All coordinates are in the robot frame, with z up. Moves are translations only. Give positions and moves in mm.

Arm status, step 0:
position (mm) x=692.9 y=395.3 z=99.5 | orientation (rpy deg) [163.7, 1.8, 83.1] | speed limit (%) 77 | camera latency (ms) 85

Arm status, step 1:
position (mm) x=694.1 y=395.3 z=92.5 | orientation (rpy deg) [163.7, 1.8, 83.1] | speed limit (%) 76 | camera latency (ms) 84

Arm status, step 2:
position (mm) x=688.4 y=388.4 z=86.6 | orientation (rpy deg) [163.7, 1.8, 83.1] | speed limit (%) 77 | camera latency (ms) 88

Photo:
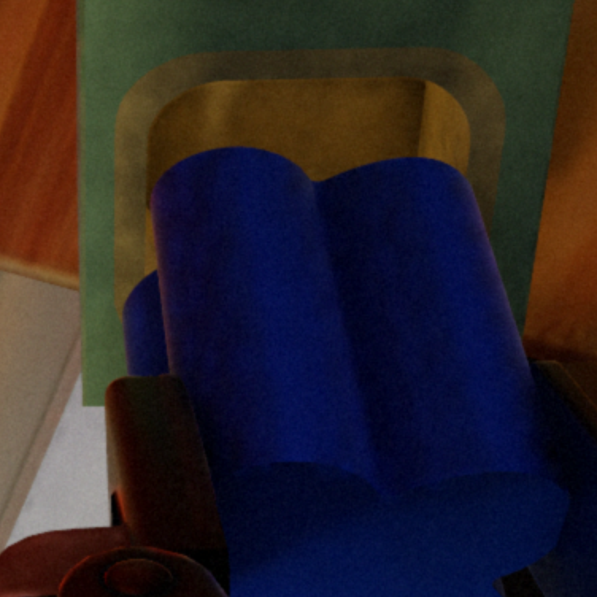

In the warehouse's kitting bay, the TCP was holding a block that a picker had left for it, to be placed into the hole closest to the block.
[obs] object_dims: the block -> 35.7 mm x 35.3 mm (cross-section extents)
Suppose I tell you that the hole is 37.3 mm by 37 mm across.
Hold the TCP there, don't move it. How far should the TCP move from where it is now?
x=0.0 y=0.0 z=0.0
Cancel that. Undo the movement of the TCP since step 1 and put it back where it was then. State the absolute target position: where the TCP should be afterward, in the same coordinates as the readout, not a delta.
x=694.1 y=395.3 z=92.5
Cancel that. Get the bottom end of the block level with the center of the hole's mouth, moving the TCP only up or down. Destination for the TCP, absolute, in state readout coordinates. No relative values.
x=688.4 y=388.4 z=74.2
